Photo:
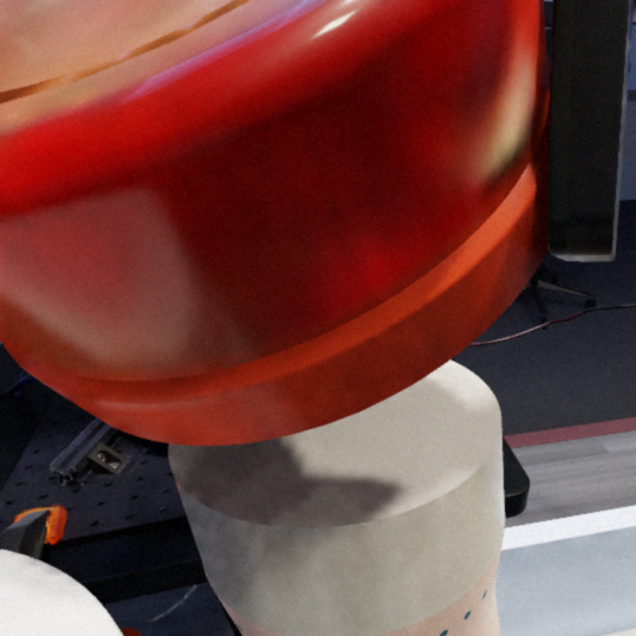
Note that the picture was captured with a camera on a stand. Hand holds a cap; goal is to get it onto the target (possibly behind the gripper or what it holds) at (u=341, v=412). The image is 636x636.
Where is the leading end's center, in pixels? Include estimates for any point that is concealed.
(295, 217)
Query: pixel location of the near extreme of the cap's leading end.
(366, 414)
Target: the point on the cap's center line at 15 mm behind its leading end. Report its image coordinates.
(236, 108)
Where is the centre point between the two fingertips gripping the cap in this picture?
(296, 331)
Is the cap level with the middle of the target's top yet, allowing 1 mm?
No
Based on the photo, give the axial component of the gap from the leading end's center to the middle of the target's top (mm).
36 mm
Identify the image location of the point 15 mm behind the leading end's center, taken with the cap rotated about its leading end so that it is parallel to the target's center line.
(272, 89)
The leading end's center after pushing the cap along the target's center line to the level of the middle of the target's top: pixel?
(334, 426)
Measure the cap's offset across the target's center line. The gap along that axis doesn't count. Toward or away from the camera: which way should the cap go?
Away from the camera
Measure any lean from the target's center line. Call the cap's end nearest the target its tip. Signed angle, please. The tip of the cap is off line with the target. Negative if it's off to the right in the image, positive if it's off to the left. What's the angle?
-17°
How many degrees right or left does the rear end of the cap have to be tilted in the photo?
17° right.
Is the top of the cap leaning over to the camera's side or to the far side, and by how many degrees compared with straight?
To the camera's side, 20 degrees.
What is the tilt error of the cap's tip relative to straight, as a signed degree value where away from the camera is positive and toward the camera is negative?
+20°
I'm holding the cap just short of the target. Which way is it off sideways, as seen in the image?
Left.
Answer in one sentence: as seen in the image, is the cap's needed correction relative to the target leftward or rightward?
Its needed correction is rightward.
